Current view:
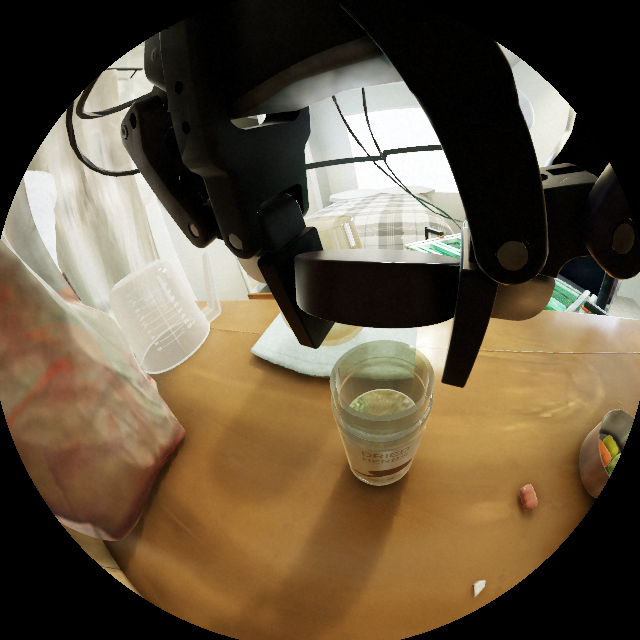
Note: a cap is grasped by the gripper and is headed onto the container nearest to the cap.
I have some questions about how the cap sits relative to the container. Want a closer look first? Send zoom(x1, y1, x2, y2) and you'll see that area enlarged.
zoom(250, 160, 530, 440)
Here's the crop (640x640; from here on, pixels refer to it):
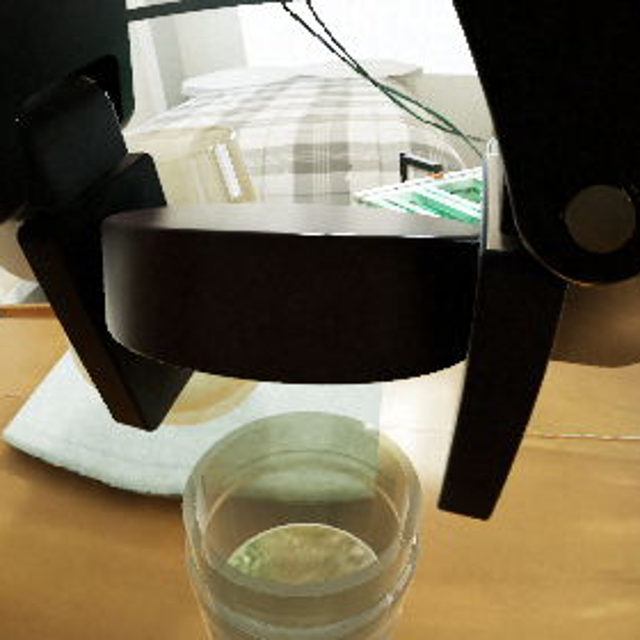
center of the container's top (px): (302,490)
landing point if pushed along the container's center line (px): (301,491)

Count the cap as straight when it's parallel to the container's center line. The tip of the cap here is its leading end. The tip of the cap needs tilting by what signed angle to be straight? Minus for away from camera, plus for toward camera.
-15.3°
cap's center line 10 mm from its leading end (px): (295,230)
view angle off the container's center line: 40.3°
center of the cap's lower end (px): (293,314)
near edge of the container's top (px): (301,598)
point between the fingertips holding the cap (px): (308,422)
